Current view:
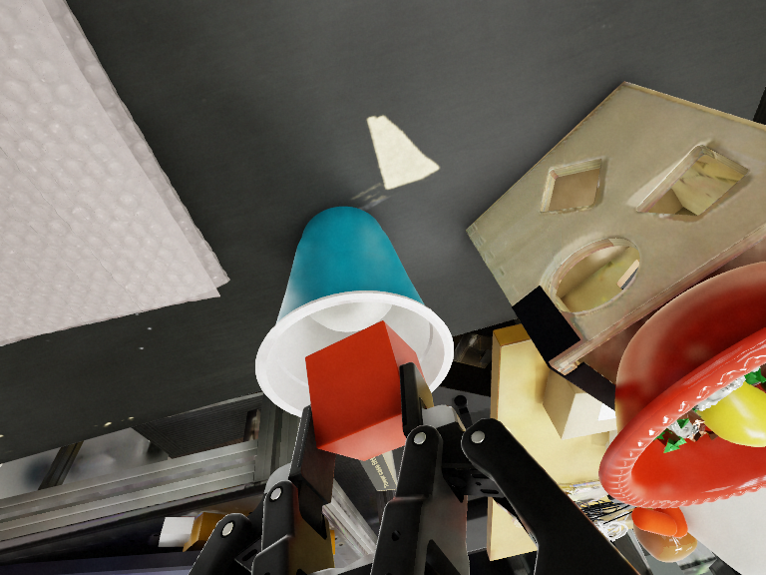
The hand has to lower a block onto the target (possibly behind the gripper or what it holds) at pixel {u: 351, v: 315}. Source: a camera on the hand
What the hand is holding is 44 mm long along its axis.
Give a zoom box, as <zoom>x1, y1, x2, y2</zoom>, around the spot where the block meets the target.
<zoom>210, 200, 470, 460</zoom>
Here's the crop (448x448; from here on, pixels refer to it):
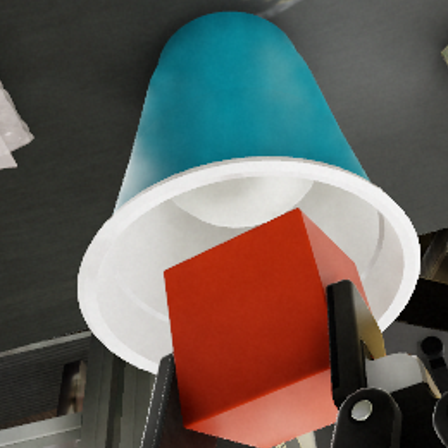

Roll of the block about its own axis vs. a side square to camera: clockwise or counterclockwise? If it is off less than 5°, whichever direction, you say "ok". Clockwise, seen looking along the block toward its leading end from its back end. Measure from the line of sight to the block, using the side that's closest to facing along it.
counterclockwise

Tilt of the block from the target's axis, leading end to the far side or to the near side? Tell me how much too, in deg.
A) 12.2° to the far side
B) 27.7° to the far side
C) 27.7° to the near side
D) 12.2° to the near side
D

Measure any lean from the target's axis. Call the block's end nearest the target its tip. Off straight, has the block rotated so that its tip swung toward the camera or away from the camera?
Toward the camera

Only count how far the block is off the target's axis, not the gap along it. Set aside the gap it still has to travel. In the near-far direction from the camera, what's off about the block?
It's too near the camera.

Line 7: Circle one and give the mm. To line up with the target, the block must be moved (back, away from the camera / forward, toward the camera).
Back, away from the camera, 4.7 mm

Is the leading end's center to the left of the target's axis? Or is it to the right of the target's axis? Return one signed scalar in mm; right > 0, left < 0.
3.8

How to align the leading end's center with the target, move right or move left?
left

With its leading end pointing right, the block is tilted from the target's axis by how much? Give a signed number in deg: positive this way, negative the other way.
-5.0
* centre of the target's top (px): (244, 198)
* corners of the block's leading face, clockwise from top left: (161, 269), (298, 205), (355, 262), (237, 314)
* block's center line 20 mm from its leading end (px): (279, 327)
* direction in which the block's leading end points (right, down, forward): [-0.24, -0.76, 0.60]
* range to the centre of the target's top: 22.4 cm
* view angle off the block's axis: 61.8°
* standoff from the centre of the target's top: 35.4 mm
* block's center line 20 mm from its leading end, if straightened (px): (272, 320)
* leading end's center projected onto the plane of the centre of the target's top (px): (253, 187)
